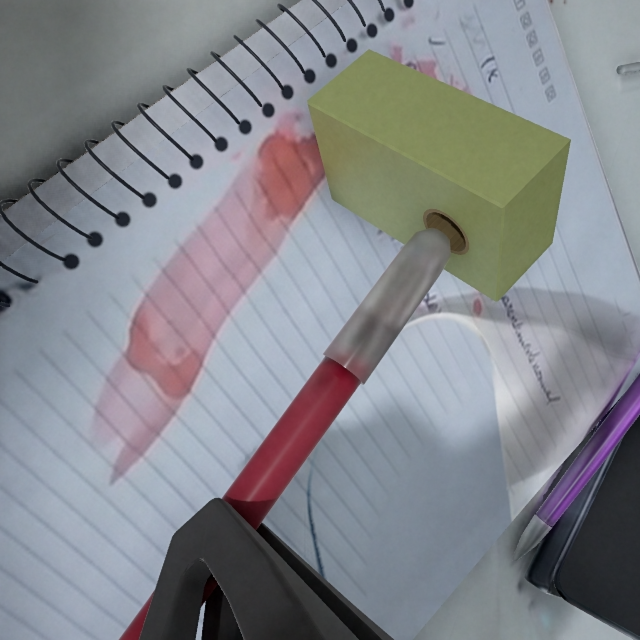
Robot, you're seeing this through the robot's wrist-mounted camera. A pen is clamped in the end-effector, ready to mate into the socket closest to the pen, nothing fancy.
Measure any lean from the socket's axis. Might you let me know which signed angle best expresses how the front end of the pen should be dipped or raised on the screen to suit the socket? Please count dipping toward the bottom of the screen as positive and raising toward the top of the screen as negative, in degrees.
+9°
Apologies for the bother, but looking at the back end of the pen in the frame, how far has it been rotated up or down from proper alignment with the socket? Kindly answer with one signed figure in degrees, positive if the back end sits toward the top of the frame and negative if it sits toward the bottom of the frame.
-9°
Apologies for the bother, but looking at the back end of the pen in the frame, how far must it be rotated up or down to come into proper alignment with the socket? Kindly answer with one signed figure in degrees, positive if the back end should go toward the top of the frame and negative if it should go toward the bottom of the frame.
+9°
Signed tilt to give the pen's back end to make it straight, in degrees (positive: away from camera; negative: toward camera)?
-7°
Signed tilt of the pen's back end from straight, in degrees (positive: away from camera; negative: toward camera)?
+7°
